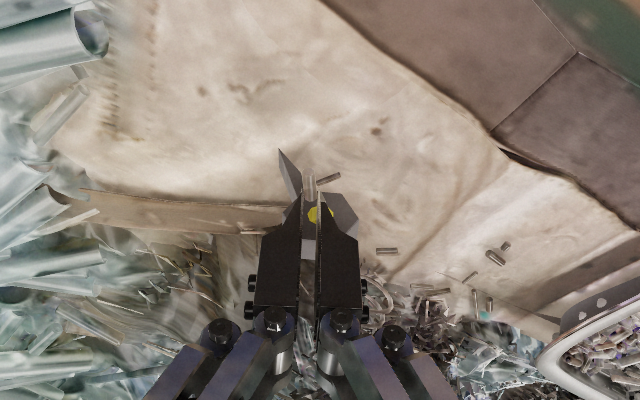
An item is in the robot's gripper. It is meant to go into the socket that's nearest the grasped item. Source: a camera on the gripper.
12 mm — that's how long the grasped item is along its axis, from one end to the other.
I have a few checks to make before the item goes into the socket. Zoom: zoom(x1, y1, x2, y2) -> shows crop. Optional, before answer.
zoom(200, 130, 370, 300)
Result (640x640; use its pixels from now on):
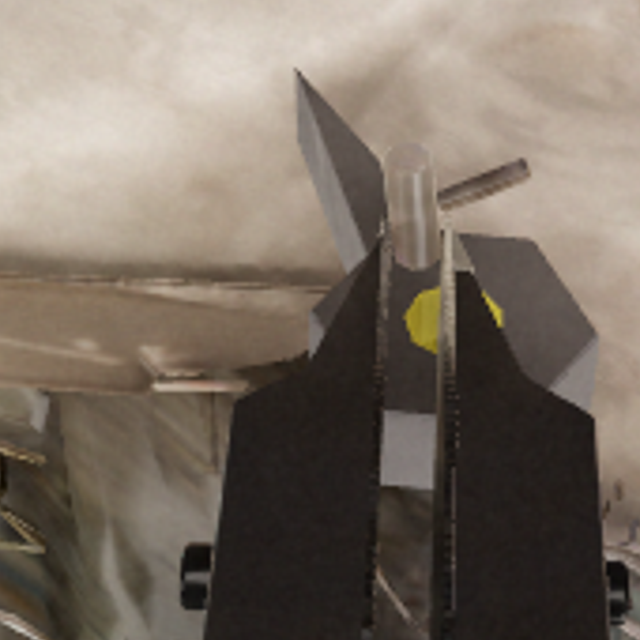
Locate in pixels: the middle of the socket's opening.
[454, 320]
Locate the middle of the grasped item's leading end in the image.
[418, 256]
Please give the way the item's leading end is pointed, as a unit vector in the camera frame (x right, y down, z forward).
[0.08, 0.73, 0.67]
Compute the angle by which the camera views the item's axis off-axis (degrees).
48°
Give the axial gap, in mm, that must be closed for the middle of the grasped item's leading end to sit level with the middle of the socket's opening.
19.9 mm
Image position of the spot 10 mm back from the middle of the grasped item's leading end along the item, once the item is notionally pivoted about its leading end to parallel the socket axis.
[420, 179]
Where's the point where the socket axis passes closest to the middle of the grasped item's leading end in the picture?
[460, 181]
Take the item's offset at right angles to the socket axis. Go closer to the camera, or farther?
Farther.
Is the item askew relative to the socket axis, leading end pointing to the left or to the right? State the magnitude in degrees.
Right, 6°
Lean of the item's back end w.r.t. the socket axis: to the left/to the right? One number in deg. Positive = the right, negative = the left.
-6
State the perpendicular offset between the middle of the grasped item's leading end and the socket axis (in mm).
11.0 mm
